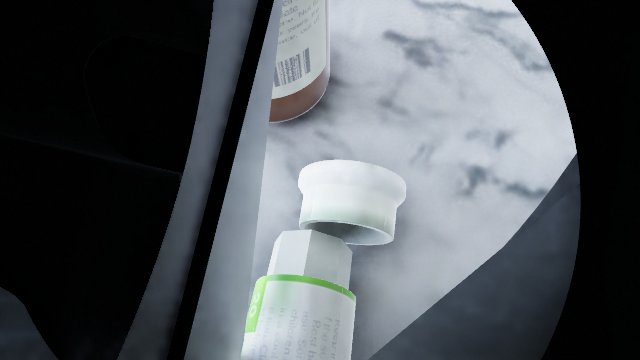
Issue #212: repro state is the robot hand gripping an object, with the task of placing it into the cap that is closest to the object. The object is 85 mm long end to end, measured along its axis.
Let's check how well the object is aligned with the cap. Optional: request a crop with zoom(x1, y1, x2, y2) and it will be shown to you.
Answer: zoom(170, 80, 450, 360)
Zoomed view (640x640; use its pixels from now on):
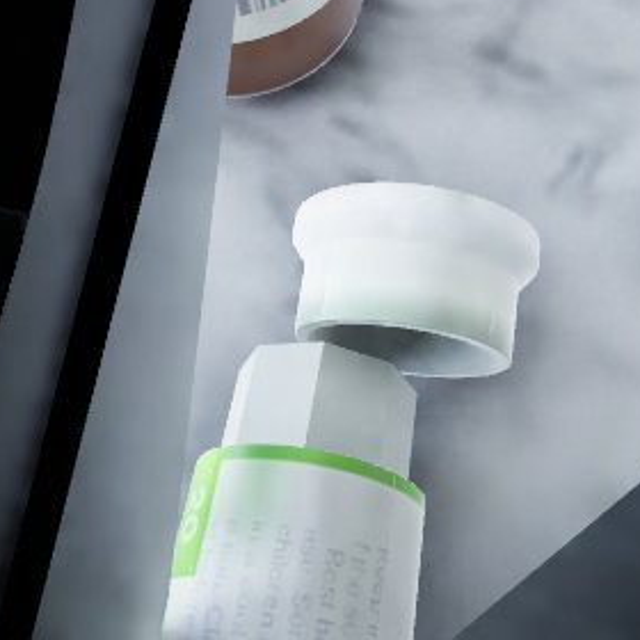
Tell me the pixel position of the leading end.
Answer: (327, 381)
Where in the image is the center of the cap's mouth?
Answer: (401, 351)
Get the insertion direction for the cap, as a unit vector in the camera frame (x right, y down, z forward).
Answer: [0.15, -0.92, 0.36]
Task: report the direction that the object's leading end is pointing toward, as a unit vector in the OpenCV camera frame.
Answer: [0.15, -0.82, 0.55]
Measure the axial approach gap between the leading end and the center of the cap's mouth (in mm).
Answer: 5 mm
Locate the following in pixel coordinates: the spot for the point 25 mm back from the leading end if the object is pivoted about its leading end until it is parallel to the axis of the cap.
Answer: (295, 582)
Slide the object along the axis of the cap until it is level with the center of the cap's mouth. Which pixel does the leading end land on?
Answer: (333, 345)
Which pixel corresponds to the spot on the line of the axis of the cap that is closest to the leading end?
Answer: (396, 388)
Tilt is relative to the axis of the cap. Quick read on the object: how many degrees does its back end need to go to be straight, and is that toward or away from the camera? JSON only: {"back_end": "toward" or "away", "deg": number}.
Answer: {"back_end": "away", "deg": 13}
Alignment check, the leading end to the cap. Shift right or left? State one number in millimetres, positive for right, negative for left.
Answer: 9
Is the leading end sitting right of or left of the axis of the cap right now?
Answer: left
